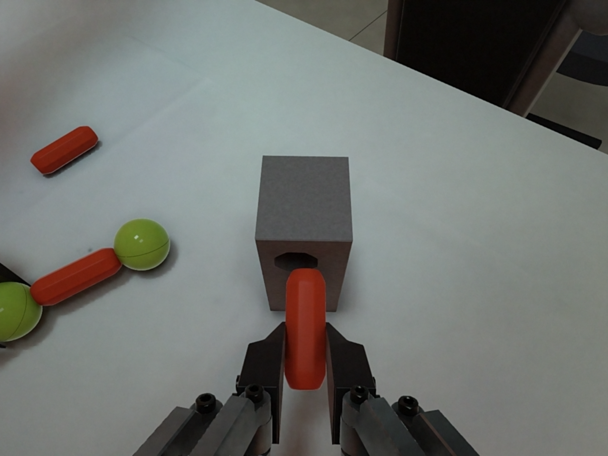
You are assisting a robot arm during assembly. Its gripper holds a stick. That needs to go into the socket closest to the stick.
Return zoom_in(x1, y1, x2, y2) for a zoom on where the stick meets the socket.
zoom_in(210, 210, 430, 430)
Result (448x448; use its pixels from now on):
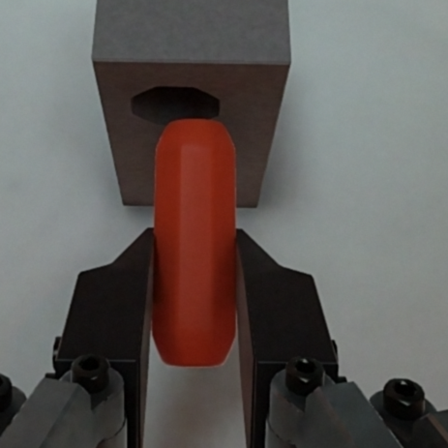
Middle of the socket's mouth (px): (175, 107)
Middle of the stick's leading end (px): (195, 123)
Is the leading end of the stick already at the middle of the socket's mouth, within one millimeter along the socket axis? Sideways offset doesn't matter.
No
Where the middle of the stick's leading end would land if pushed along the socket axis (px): (196, 96)
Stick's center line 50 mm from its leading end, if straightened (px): (191, 358)
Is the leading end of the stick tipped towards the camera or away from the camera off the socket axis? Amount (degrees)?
Towards, 12°
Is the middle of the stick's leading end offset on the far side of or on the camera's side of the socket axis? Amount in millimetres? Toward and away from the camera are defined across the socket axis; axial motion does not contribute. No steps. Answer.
Camera's side, 6.1 mm
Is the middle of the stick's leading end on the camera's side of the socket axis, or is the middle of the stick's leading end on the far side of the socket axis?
Camera's side
